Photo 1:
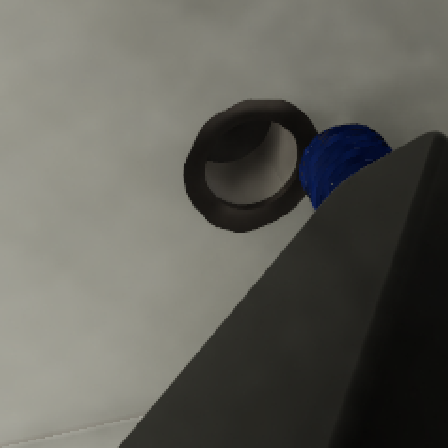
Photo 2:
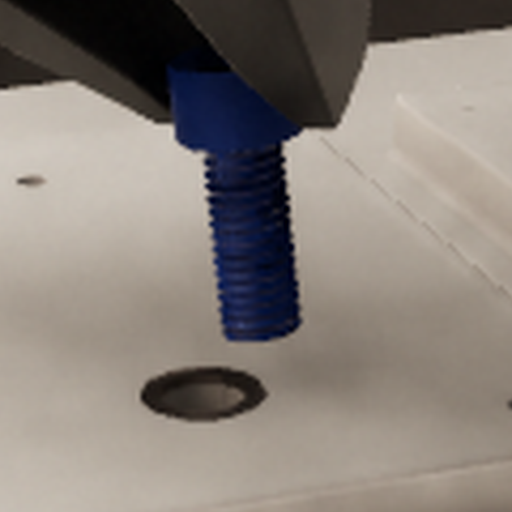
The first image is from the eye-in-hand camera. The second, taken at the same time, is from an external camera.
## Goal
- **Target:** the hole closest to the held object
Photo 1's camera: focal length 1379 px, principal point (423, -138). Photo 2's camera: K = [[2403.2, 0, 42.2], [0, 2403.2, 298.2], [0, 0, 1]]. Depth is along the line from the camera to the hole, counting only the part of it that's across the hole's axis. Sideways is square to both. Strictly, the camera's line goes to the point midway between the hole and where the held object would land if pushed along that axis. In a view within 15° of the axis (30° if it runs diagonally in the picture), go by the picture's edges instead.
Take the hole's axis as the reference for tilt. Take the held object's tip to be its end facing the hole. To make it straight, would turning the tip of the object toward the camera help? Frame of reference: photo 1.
Yes

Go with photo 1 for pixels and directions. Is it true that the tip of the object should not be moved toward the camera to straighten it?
No

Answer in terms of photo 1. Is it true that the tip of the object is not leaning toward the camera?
Yes

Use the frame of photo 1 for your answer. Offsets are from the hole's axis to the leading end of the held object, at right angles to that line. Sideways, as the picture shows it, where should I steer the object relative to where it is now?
Further left

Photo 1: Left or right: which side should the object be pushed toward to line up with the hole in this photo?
left
